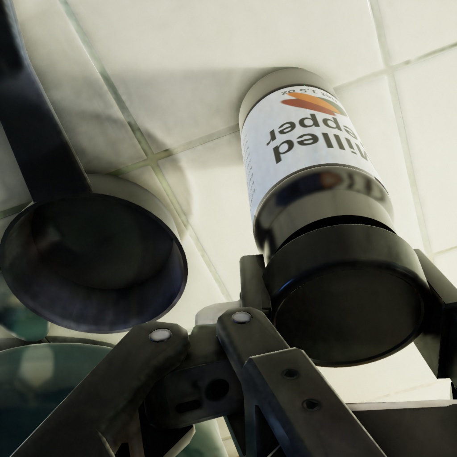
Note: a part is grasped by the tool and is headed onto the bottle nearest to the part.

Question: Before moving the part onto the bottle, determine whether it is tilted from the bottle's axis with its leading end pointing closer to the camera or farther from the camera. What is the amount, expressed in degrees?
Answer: closer, 4°
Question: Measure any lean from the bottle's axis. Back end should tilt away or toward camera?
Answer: toward
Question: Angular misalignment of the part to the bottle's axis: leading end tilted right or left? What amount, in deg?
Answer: right, 4°
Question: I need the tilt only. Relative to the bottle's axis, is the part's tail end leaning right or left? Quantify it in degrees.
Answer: left, 4°
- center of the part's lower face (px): (339, 282)
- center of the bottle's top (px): (337, 271)
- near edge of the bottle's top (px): (320, 218)
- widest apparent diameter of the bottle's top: 140 px
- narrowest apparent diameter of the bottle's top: 102 px
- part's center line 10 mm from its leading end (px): (345, 309)
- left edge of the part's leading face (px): (263, 299)
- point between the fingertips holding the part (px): (327, 279)
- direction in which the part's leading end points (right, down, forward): [-0.01, -0.67, 0.75]
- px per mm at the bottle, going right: 3.5
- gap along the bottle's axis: 4.3 mm
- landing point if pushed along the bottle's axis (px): (336, 272)
